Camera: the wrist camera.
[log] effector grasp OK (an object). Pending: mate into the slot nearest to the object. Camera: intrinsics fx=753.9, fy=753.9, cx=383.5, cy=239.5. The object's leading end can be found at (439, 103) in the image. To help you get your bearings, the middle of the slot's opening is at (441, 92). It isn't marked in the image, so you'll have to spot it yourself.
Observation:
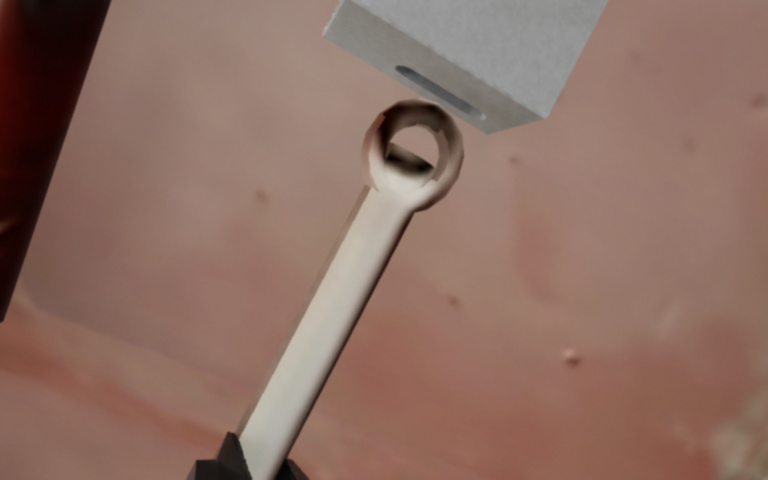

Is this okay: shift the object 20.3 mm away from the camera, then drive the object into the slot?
Yes. It's already straight, so go ahead.
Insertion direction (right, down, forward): [0.47, -0.88, 0.06]
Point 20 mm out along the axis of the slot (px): (408, 155)
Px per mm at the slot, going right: 3.6
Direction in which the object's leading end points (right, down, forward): [0.47, -0.88, 0.05]
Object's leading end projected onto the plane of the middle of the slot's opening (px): (454, 75)
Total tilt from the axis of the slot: 0.6°
